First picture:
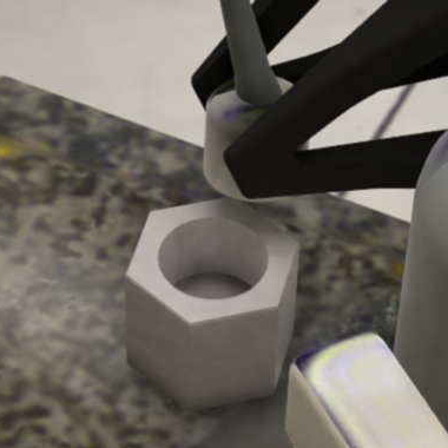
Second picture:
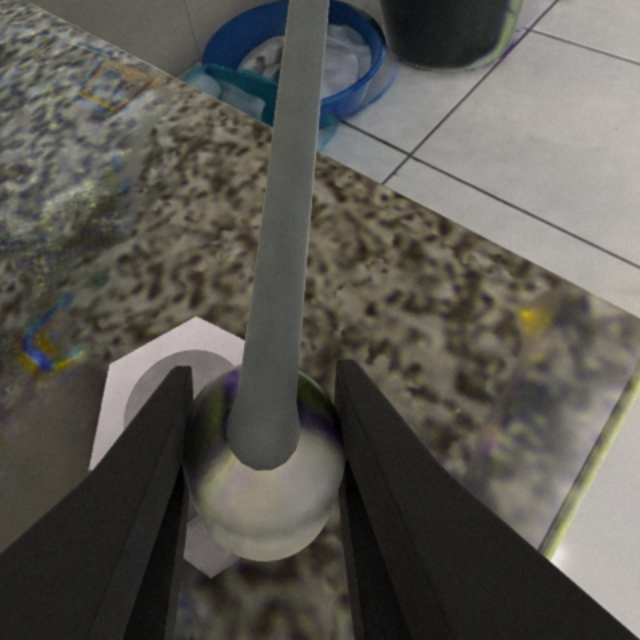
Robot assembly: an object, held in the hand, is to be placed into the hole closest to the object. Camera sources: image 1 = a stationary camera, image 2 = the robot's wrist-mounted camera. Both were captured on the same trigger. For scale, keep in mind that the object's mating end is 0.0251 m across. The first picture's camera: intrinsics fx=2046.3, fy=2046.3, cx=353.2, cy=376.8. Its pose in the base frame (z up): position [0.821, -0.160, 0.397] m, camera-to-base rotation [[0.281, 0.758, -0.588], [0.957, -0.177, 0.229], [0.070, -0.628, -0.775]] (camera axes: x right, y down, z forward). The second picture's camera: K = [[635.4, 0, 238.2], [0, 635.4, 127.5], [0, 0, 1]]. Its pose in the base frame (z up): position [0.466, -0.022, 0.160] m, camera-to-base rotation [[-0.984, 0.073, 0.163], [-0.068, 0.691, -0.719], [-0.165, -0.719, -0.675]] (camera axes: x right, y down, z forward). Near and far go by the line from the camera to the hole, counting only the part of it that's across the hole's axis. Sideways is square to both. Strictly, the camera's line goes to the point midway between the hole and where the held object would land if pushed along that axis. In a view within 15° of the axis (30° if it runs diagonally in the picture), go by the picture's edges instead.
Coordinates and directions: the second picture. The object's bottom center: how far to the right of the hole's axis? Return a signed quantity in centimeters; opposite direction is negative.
0.76
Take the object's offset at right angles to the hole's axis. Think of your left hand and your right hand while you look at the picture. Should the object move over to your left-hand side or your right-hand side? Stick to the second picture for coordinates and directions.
It should move over to the left-hand side.
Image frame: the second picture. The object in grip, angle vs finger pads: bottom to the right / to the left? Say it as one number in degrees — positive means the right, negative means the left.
0.1
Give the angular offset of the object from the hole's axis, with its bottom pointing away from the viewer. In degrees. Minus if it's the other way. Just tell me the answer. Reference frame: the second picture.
7.6
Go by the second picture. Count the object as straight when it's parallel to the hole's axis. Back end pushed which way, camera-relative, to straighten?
Away from the camera.
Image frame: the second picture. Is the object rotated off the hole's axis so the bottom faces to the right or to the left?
Left
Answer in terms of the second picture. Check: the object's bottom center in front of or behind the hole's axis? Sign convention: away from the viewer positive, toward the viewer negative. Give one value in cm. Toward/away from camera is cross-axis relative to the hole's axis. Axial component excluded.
-2.15
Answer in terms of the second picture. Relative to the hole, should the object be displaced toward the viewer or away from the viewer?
Away from the viewer
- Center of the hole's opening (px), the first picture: (213, 257)
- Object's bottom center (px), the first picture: (254, 170)
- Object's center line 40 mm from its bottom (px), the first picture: (265, 29)
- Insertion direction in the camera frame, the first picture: [-0.07, 0.63, 0.78]
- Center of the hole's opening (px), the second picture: (186, 411)
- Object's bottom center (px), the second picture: (262, 474)
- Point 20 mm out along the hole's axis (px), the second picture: (162, 365)
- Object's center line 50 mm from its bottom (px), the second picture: (264, 356)
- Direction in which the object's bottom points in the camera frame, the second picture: [0.03, 0.67, 0.74]
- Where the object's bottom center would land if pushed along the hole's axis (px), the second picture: (269, 491)
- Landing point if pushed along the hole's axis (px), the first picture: (253, 196)
